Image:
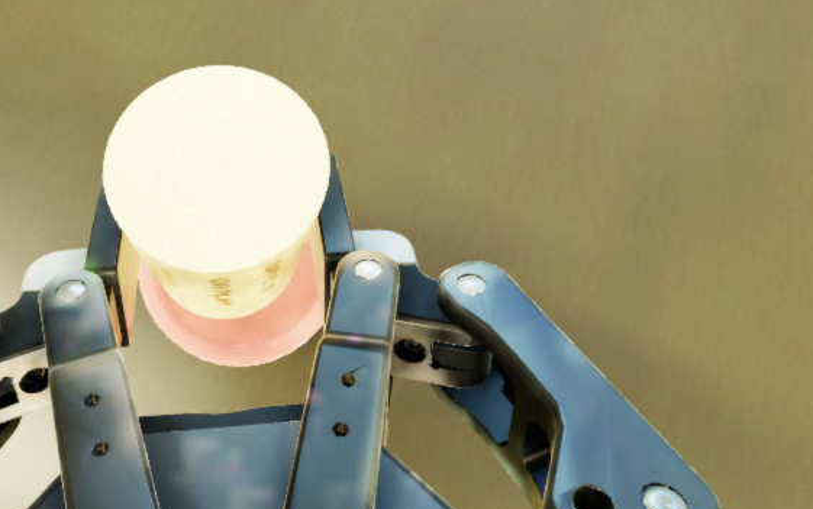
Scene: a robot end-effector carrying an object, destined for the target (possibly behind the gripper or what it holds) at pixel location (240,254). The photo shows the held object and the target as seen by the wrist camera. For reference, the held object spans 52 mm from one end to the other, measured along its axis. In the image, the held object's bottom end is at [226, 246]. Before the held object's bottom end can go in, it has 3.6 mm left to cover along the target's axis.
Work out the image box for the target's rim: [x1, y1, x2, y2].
[152, 171, 327, 345]

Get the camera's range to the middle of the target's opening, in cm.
22.1 cm

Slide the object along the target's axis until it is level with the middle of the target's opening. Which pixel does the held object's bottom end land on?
[227, 249]

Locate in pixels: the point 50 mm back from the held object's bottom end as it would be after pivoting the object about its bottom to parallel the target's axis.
[199, 194]

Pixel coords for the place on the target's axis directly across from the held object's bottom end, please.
[238, 252]

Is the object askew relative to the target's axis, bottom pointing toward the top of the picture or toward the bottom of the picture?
down

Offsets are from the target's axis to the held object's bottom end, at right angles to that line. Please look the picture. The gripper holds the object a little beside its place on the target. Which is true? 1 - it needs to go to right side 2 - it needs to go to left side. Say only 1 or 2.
1

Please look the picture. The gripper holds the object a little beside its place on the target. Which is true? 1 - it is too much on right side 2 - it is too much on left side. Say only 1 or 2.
2

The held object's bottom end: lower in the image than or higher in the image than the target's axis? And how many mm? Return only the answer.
higher, 1.5 mm

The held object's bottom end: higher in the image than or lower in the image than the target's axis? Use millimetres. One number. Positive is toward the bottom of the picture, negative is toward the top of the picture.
-1.5

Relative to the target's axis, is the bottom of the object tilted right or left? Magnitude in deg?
left, 4 degrees
